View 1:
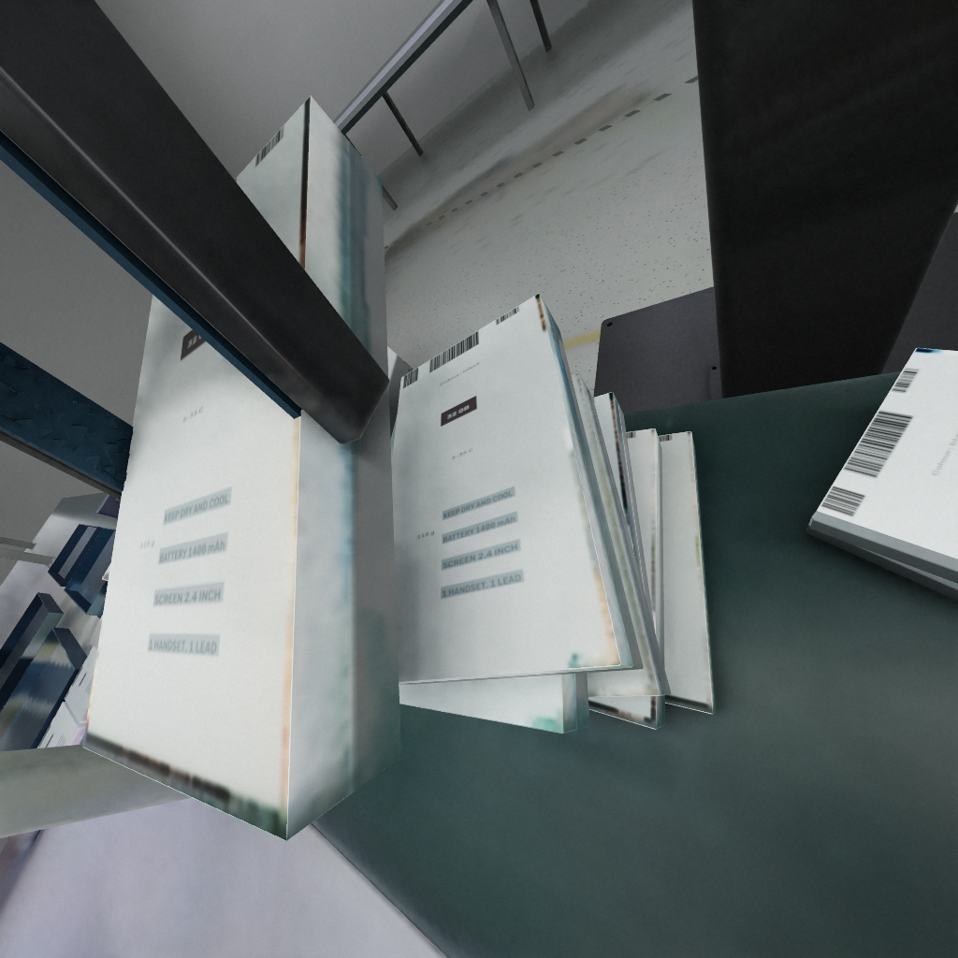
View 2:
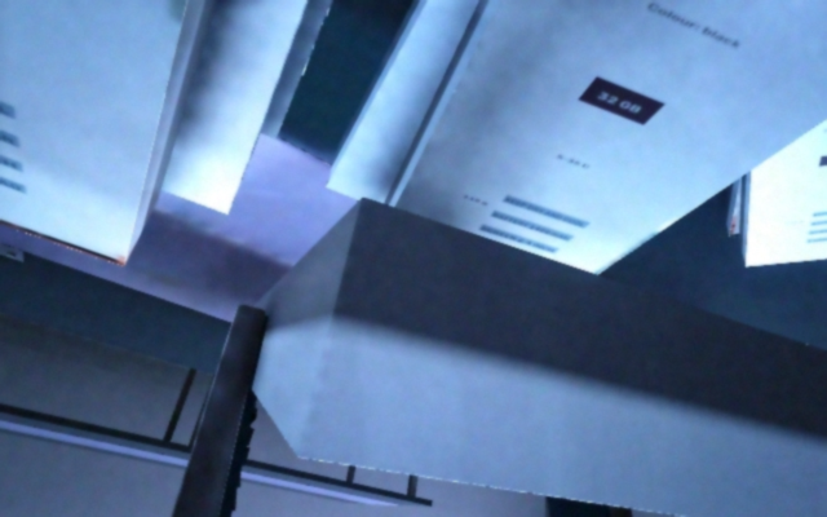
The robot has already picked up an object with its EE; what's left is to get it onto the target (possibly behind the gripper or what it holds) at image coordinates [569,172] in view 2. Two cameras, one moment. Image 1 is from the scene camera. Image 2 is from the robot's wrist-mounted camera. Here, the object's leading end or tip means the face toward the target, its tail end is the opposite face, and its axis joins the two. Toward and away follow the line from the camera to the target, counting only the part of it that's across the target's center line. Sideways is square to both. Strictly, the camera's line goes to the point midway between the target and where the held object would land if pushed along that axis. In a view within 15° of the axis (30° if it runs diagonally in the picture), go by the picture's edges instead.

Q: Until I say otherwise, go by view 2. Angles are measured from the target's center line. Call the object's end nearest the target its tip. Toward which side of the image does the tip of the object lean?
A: Right
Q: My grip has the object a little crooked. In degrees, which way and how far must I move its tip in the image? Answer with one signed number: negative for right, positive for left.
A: 6.3°
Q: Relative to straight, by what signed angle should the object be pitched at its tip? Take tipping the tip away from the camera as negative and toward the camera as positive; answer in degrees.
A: -15.5°
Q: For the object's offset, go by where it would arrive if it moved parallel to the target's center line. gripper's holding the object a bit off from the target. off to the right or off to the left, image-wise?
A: to the left
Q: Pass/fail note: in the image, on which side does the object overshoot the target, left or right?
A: Left
